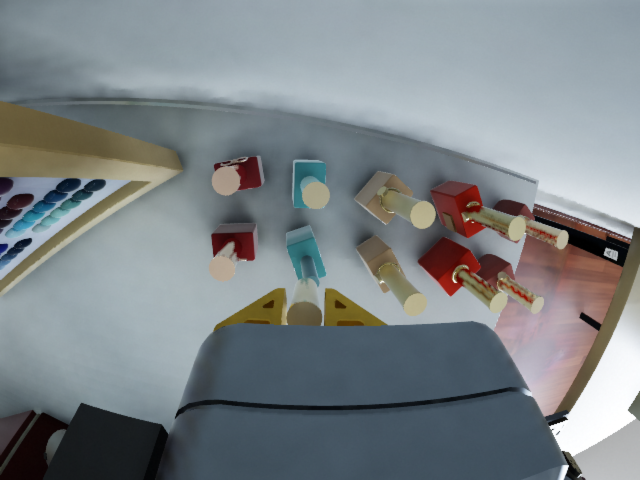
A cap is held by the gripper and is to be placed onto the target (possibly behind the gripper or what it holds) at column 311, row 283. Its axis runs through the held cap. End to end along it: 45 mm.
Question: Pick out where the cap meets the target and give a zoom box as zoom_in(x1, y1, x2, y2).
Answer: zoom_in(270, 240, 370, 340)
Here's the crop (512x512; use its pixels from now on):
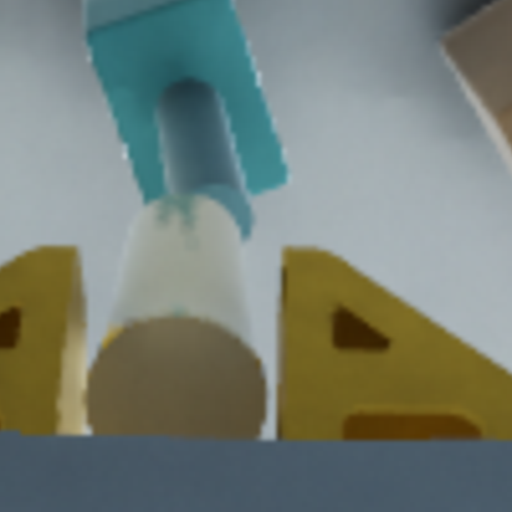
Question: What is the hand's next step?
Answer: Tilt the cap's back end 3 deg right and 9 deg farther from the camera, pivoting on its leading end. Shift the cap 4 mm right and 3 mm farther from the camera. Then slide it straight on.
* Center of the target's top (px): (213, 221)
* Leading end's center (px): (184, 249)
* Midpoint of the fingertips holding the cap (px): (181, 264)
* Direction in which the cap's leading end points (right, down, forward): [-0.03, -0.12, 0.99]
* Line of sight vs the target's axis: 24 deg
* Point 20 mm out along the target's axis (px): (230, 299)
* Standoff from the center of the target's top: 12 mm
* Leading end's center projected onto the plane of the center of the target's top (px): (176, 204)
